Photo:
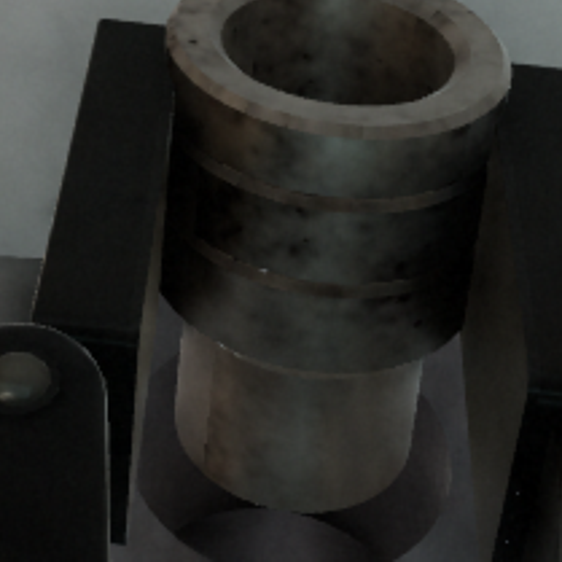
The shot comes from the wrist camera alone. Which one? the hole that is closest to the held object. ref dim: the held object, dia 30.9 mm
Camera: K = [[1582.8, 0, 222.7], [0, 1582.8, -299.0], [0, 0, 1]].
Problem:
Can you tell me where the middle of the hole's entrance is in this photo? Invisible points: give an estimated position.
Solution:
(288, 443)
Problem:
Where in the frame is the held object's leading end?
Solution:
(291, 426)
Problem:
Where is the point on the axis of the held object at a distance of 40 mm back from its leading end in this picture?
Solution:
(335, 60)
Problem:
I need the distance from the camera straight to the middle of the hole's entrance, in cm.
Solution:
17.2 cm
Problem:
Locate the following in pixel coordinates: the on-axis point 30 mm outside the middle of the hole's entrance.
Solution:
(315, 187)
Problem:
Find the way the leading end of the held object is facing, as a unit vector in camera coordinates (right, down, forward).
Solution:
[-0.09, 0.95, 0.29]
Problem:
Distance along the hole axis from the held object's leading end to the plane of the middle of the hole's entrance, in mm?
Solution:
2.6 mm
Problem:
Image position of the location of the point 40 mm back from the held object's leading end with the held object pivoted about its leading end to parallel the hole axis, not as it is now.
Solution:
(328, 72)
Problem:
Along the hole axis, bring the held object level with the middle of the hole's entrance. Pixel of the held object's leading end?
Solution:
(289, 446)
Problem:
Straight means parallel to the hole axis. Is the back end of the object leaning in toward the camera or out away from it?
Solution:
away
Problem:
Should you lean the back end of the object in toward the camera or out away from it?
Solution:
toward
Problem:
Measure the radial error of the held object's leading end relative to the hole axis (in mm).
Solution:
0.5 mm
